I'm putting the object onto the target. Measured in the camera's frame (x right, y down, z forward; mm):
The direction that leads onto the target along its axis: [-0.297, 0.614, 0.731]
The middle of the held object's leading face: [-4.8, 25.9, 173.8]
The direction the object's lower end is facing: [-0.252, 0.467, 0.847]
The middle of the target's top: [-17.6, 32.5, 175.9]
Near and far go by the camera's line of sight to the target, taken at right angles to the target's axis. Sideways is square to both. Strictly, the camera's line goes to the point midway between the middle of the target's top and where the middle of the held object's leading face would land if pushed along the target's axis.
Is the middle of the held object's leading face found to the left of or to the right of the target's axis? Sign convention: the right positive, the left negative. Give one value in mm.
8.5

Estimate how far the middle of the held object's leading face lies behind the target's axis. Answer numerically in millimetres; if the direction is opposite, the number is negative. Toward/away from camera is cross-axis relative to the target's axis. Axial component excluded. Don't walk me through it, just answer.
7.1

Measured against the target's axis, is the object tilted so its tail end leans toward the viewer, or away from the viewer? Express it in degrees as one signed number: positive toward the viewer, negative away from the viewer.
11
